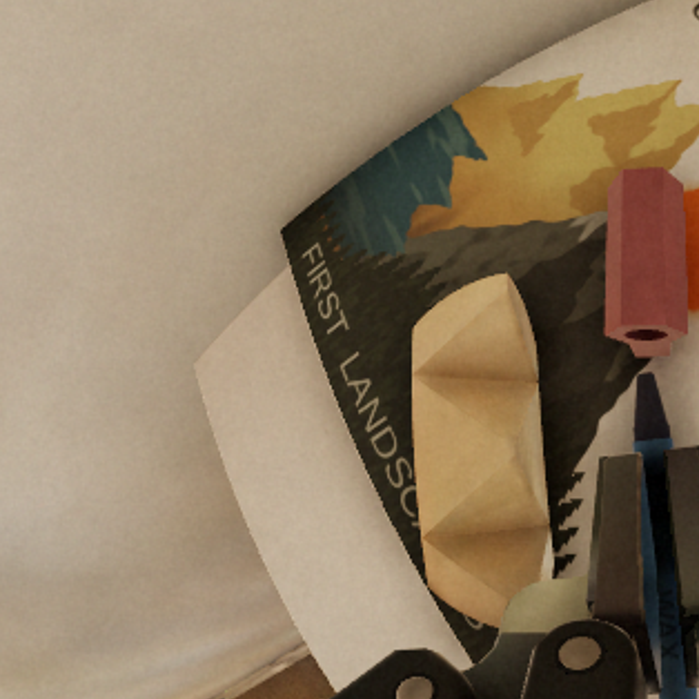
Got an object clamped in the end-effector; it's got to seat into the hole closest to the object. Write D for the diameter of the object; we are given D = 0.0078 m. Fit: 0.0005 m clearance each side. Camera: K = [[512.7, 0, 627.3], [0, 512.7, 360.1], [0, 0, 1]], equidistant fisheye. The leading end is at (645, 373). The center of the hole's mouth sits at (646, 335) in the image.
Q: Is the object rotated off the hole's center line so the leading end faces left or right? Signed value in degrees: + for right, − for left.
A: -6

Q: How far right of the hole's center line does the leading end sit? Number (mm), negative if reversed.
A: -0.1

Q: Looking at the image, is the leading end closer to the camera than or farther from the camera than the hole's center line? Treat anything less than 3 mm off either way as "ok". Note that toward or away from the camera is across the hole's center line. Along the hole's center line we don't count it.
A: ok

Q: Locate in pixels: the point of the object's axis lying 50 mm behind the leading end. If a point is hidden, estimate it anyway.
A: (671, 625)

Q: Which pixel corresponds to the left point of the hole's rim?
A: (624, 335)

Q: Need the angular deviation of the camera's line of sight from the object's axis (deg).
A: 81°

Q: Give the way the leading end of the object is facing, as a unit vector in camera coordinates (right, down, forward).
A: [-0.10, -0.98, 0.19]

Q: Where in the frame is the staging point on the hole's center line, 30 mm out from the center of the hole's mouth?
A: (645, 486)

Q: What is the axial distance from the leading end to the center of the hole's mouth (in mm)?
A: 8.1 mm

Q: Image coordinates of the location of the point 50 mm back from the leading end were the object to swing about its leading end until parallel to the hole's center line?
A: (643, 628)

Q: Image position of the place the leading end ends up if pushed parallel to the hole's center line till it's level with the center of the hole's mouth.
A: (645, 333)

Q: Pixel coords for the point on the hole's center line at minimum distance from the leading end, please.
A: (646, 375)
